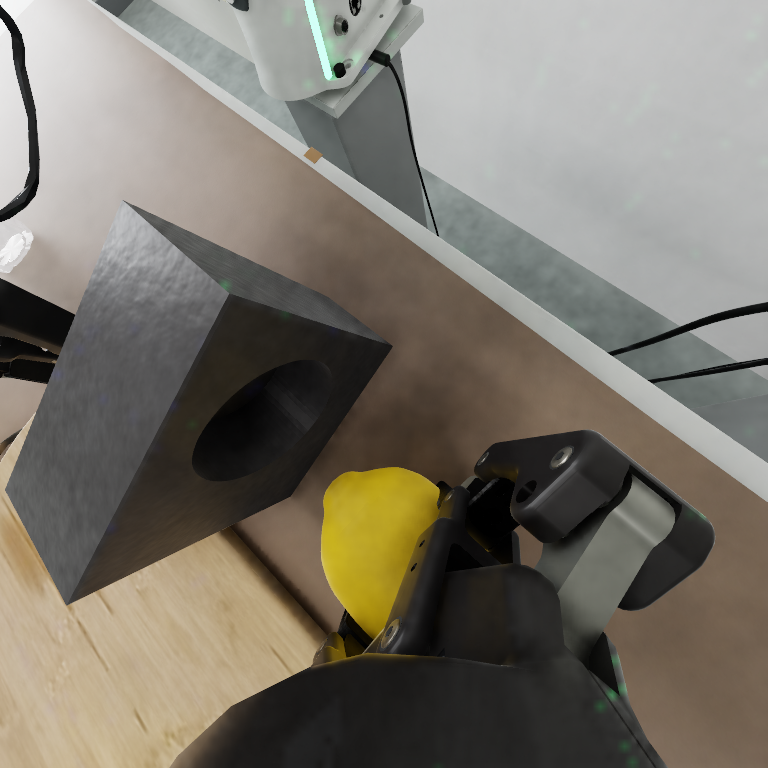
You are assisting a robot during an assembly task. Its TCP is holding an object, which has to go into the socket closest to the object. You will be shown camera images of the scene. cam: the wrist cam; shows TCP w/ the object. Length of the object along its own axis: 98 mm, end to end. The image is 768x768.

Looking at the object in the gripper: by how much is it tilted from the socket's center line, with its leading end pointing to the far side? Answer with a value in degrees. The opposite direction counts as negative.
-10
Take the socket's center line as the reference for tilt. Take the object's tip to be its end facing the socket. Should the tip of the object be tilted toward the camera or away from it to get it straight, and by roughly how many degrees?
Away from the camera, 10°
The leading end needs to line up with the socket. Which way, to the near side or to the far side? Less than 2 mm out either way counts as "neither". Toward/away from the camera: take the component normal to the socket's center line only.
Near side
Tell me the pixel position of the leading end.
(332, 481)
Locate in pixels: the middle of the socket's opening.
(273, 423)
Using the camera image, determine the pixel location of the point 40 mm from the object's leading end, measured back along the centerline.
(395, 545)
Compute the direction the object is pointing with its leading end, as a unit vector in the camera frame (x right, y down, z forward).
[-0.72, -0.67, 0.15]
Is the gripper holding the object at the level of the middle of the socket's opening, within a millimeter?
No
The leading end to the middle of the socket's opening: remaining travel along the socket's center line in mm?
30 mm
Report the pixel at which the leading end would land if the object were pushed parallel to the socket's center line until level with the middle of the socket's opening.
(290, 438)
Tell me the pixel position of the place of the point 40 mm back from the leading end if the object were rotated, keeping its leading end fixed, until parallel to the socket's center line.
(397, 546)
